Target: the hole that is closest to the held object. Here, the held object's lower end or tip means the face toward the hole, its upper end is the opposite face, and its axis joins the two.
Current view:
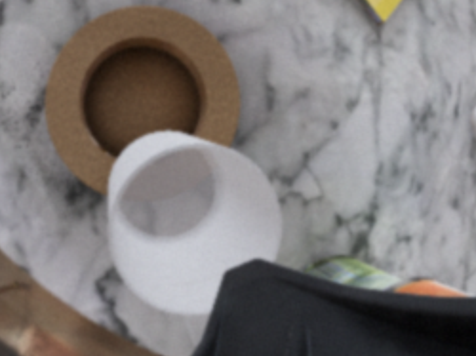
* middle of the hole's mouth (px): [143, 99]
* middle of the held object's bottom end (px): [166, 189]
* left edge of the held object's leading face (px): [109, 191]
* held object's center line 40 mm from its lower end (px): [192, 226]
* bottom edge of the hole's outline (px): [142, 165]
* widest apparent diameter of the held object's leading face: 113 px
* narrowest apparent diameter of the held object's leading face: 109 px
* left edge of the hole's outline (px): [78, 98]
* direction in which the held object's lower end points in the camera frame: [-0.41, -0.13, 0.90]
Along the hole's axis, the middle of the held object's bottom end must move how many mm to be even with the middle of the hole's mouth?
Can't tell exactly when looking along the axis: probably 0 to 13 mm. A look from the side would help.
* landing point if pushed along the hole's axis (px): [166, 188]
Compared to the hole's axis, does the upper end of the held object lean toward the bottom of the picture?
yes
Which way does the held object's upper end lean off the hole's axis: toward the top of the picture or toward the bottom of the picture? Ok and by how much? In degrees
down, 7.6°
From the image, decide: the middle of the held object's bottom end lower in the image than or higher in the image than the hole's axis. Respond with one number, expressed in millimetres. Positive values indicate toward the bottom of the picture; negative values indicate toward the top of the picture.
34.1
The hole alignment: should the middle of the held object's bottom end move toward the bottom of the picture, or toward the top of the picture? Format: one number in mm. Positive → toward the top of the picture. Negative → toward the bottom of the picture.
34.1
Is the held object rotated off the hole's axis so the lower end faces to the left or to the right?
left
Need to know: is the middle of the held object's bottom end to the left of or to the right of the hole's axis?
right
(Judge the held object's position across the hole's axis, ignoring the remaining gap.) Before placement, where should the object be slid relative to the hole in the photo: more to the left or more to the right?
It should be slid more to the left.
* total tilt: 8.4°
